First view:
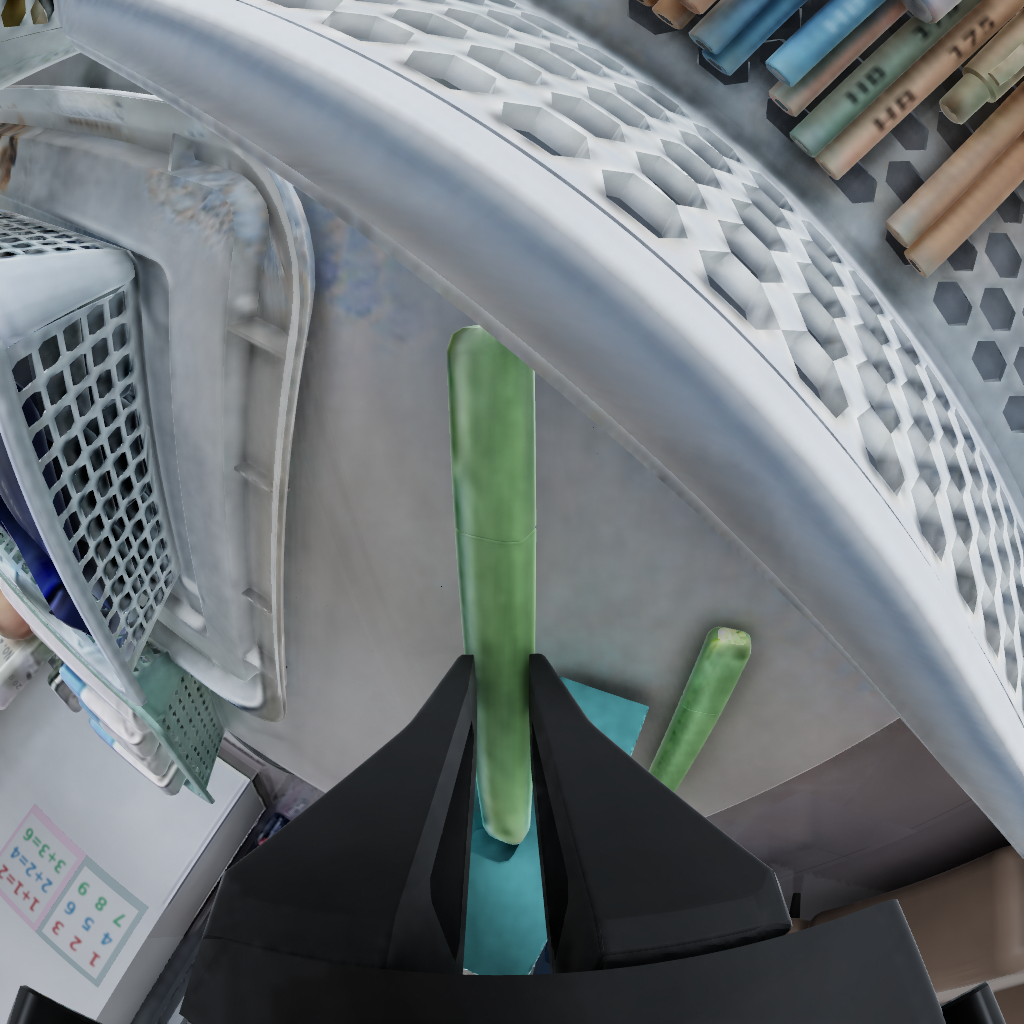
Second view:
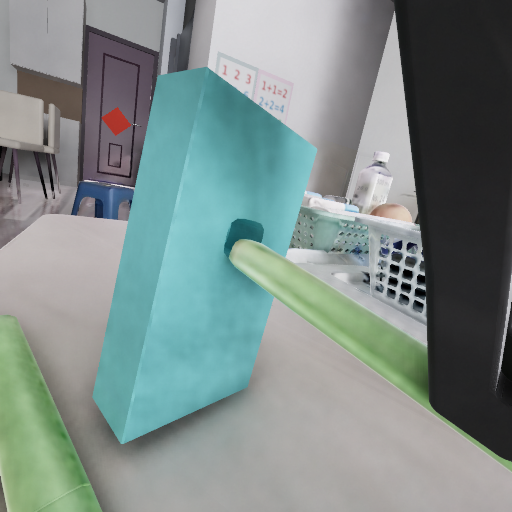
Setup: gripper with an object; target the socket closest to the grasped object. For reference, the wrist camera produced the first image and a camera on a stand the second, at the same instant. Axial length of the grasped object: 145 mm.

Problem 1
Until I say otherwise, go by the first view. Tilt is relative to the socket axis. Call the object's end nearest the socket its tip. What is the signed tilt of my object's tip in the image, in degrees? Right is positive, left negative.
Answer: -1.5°
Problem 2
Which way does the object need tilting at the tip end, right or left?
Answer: Right
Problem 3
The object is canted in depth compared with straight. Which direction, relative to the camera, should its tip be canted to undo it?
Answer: Away from the camera
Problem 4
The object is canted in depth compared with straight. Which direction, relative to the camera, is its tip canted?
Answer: Toward the camera
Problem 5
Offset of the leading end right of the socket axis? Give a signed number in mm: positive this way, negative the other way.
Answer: 6
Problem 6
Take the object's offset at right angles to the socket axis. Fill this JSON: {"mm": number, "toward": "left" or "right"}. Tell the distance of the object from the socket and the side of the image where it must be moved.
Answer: {"mm": 6, "toward": "left"}
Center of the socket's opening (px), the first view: (489, 836)
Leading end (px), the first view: (506, 832)
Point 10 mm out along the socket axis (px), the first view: (488, 827)
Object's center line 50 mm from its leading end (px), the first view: (502, 732)
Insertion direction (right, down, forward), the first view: [0.02, 0.80, 0.60]
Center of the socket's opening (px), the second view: (245, 240)
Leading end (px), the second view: (240, 249)
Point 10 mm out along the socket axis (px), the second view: (265, 247)
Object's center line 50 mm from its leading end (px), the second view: (376, 341)
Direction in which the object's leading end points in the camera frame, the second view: [-0.72, -0.48, 0.50]
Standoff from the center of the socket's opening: 3 mm
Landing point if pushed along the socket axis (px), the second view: (234, 246)
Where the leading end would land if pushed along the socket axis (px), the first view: (507, 835)
